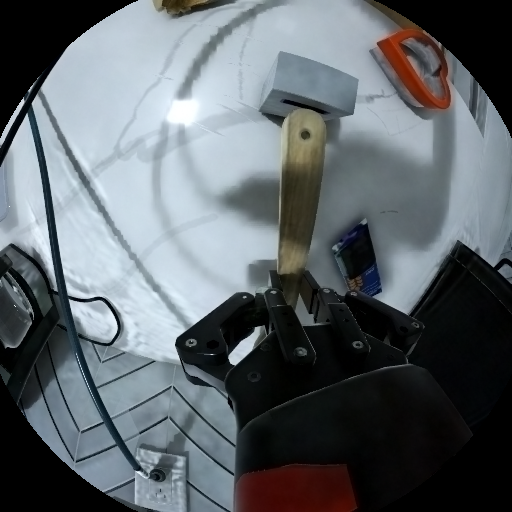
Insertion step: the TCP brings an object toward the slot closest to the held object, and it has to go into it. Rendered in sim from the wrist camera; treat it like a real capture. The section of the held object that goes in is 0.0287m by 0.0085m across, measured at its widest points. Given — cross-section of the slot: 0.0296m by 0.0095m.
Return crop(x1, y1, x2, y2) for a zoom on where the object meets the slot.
crop(230, 70, 420, 260)
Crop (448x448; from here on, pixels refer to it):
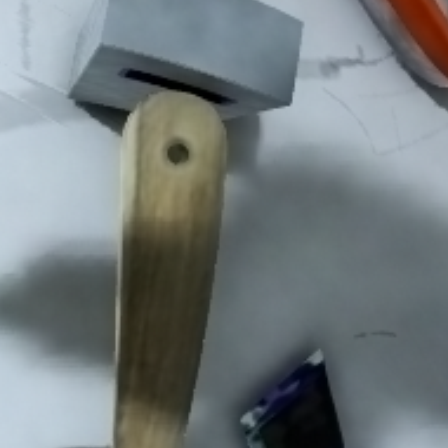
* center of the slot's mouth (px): (177, 86)
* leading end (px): (176, 93)
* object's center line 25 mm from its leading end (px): (173, 177)
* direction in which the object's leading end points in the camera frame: [0.02, -0.85, -0.52]
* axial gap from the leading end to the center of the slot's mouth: 2.5 mm
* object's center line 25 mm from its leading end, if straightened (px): (161, 175)
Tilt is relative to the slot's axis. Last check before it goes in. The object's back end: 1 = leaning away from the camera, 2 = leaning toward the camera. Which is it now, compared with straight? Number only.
1
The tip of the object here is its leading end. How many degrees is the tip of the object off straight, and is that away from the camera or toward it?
3°, toward the camera
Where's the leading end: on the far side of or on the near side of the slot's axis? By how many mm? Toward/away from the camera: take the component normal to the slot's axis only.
Hard to tell from this view: probably between 9.0 mm to the near side and 3.0 mm to the far side. I'd look again from closer, or from another side.
